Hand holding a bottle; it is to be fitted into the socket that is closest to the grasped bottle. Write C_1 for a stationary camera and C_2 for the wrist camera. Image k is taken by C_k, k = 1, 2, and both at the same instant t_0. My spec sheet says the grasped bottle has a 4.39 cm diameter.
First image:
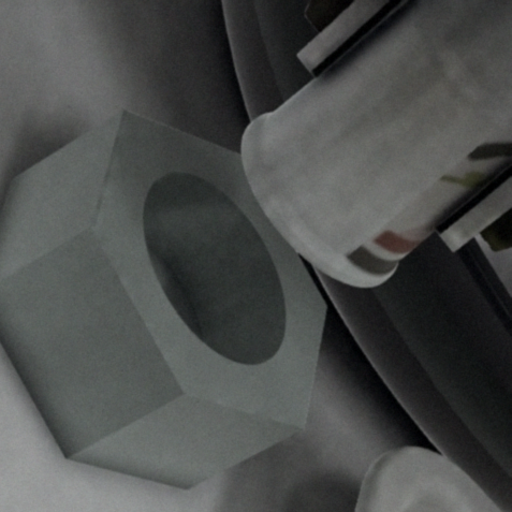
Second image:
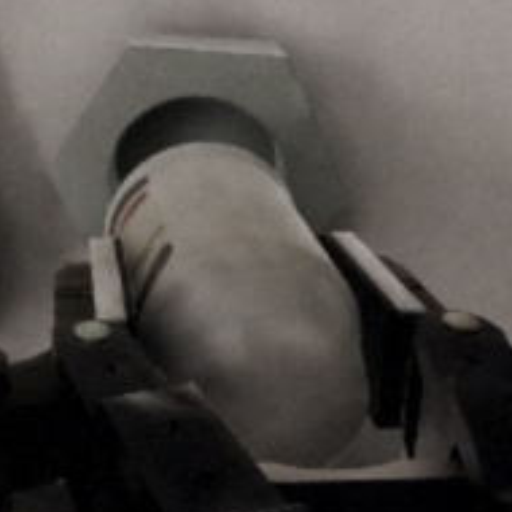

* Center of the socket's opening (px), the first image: [215, 267]
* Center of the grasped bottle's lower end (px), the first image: [314, 204]
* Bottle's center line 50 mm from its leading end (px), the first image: [484, 62]
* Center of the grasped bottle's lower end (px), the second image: [199, 231]
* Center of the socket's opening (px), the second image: [194, 182]
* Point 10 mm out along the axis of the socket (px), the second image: [195, 193]
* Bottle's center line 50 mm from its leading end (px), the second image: [247, 344]
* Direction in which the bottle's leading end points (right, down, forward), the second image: [-0.03, -0.30, 0.95]
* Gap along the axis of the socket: 27 mm
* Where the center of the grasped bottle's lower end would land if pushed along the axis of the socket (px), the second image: [198, 198]
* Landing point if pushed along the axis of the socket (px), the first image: [221, 257]

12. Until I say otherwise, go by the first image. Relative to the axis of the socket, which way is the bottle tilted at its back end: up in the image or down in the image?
Up

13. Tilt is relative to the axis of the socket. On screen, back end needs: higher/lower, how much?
Lower, 9°

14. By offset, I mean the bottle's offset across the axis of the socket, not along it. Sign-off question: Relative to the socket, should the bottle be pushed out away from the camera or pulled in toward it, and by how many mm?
In toward the camera, 4 mm

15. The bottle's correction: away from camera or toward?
Toward the camera.

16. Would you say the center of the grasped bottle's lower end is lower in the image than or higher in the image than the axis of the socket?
Higher

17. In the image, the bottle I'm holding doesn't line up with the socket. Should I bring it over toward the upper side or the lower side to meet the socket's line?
lower

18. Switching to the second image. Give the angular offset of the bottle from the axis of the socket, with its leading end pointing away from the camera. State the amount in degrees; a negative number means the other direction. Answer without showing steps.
-4

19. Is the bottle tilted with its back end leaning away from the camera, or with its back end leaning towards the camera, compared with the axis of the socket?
Away
